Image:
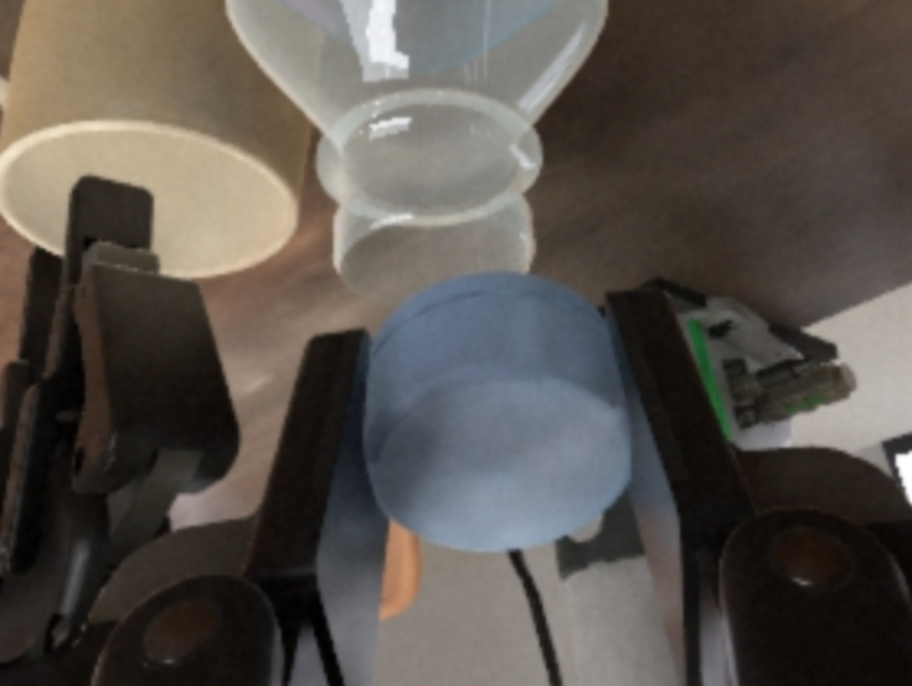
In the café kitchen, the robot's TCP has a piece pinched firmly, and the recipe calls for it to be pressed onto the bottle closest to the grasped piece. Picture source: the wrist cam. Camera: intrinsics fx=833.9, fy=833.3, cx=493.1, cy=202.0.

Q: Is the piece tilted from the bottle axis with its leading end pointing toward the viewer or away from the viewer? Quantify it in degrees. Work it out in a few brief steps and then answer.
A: If it were straight, the piece would be seen about 68° from end-on
It's seen about 44° from end-on
Its back end leans 68 - 44 = 24° toward the viewer, so its leading end points away from the viewer
Answer: 24° away
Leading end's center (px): [492, 368]
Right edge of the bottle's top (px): [536, 257]
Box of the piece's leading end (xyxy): [366, 268, 615, 452]
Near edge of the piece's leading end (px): [488, 268]
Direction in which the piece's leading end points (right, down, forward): [-0.07, -0.54, 0.84]
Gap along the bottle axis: 15.2 mm
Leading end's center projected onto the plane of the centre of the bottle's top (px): [482, 261]
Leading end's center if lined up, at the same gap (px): [441, 372]
